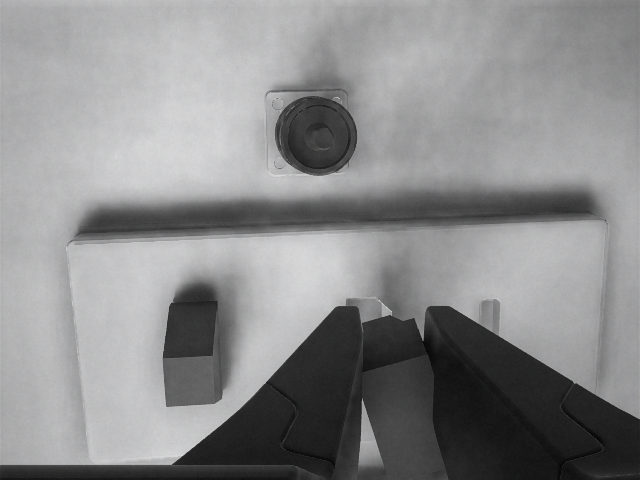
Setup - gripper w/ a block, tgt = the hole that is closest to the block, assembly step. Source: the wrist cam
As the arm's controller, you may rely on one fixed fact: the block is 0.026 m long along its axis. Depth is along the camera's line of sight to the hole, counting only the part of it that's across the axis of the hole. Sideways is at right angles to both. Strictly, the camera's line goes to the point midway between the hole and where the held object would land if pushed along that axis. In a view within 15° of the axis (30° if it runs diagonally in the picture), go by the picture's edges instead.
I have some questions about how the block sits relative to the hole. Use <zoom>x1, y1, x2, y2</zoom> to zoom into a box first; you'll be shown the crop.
<zoom>250, 240, 490, 480</zoom>
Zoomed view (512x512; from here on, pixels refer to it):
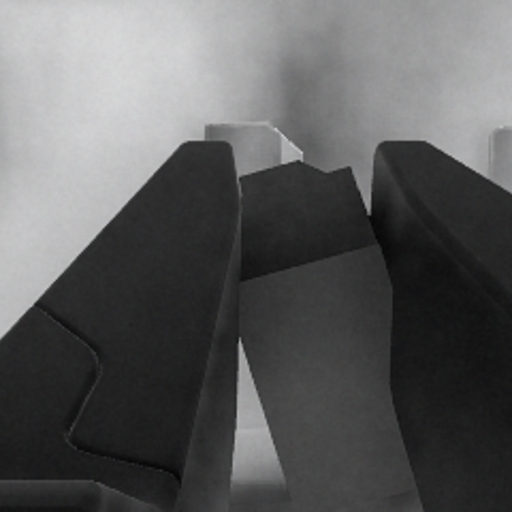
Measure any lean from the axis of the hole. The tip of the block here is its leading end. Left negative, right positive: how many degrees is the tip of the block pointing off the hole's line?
6.8°
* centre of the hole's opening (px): (251, 208)
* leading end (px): (302, 243)
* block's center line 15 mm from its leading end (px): (321, 317)
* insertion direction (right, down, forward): [-0.10, -0.20, 0.97]
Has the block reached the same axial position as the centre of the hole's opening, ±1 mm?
no
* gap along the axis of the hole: 10.2 mm
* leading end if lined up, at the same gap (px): (269, 245)
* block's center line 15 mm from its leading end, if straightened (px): (340, 309)
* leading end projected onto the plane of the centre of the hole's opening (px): (281, 205)
